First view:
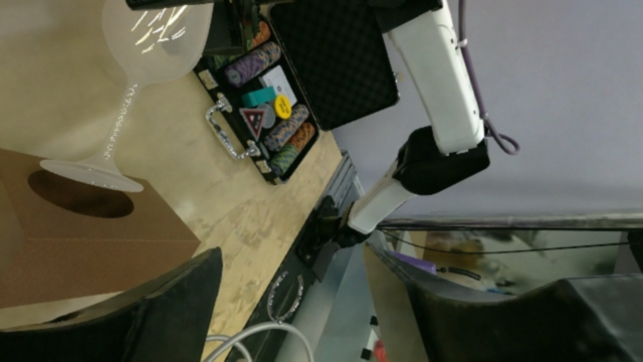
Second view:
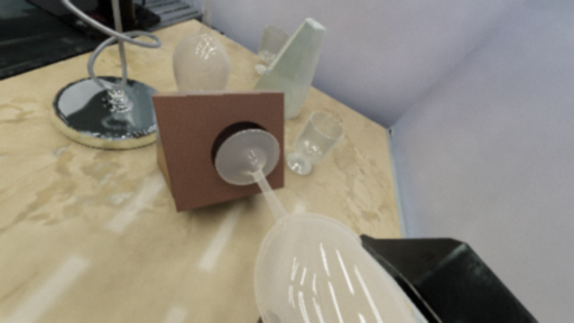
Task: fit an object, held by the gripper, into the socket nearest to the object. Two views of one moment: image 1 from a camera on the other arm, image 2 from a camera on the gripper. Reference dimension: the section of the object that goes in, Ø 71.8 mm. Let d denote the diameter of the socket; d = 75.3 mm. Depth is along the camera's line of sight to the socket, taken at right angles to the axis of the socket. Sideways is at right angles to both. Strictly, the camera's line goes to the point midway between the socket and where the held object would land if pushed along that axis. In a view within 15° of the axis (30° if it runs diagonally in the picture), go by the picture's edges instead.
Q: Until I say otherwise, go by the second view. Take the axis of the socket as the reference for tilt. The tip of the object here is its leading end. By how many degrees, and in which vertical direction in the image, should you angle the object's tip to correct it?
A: 15° down
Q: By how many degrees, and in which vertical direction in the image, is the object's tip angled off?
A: 15° up
